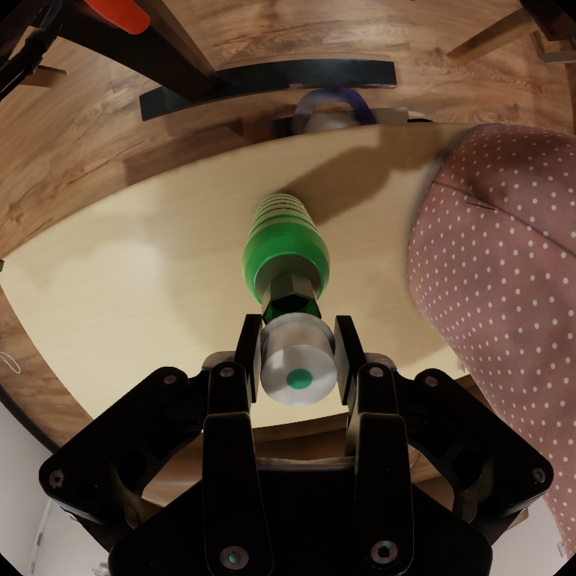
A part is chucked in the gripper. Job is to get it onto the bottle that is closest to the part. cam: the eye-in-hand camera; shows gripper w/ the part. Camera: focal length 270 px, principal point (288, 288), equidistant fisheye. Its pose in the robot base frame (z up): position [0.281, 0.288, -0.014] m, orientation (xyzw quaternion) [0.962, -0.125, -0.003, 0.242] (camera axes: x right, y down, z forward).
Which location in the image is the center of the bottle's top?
(291, 317)
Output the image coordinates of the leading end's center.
(296, 348)
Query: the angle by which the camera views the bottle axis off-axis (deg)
34.4 deg
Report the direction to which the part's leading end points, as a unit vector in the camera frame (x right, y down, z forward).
[-0.04, -0.31, 0.95]
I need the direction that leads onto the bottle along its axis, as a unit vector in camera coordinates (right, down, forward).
[-0.06, -0.47, 0.88]
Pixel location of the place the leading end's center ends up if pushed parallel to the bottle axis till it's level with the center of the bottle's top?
(293, 329)
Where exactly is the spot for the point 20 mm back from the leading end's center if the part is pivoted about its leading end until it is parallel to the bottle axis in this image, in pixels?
(300, 380)
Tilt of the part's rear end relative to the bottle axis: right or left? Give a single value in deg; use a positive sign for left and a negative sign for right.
0.1
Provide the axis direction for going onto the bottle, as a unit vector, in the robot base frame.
[0.00, 0.00, -1.00]
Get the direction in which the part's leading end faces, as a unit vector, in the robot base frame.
[-0.02, -0.17, -0.99]
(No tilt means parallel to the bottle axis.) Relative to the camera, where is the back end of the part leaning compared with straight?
Toward the camera
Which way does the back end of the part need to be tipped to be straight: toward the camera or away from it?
The back end needs to be tipped away from the camera.
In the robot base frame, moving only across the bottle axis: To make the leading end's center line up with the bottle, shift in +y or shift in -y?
+y
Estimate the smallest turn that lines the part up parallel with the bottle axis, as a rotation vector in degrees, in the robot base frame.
[10, -1, 0]
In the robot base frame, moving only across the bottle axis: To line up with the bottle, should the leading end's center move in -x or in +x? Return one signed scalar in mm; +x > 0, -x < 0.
1
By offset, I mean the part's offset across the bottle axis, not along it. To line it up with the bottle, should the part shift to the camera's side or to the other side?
the camera's side
